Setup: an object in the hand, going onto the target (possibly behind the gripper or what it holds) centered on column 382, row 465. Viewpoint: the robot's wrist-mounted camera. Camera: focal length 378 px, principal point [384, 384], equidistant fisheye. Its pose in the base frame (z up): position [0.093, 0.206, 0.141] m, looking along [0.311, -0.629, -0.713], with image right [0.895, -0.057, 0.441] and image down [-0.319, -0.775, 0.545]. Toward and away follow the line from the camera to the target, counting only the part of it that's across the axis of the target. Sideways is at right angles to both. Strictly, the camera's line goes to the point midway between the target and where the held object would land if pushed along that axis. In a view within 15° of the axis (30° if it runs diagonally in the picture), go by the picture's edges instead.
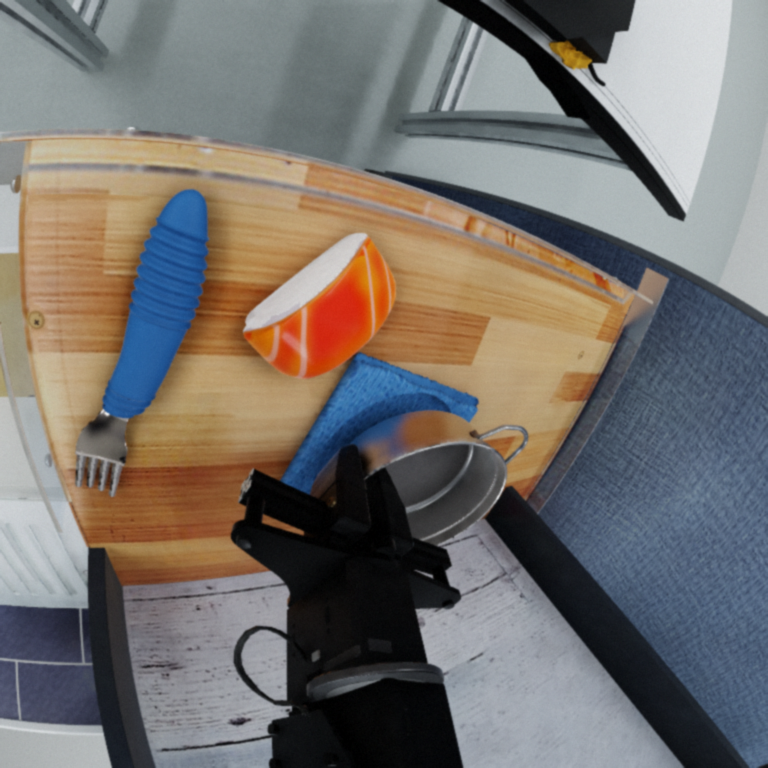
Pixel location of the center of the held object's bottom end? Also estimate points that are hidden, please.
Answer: [405, 467]

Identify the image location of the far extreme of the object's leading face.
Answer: [426, 501]

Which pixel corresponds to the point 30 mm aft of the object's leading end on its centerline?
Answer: [423, 507]

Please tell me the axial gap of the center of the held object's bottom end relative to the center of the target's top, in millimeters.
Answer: 10.6 mm

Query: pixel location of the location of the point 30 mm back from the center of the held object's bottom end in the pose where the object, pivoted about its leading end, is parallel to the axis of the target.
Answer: [432, 505]

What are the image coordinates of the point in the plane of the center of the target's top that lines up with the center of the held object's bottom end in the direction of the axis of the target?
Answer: [397, 455]

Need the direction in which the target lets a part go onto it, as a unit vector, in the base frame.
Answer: [0.00, 0.00, -1.00]

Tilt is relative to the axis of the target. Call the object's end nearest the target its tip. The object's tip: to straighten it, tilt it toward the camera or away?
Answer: Toward, by 4°.

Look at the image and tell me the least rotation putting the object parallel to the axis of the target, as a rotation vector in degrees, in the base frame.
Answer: [1, 10, 0]

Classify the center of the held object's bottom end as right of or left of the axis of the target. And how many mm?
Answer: right, 10.7 mm

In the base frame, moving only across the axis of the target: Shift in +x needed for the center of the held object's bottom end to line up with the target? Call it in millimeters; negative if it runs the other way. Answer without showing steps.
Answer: -10.4

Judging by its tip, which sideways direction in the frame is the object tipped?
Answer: Right
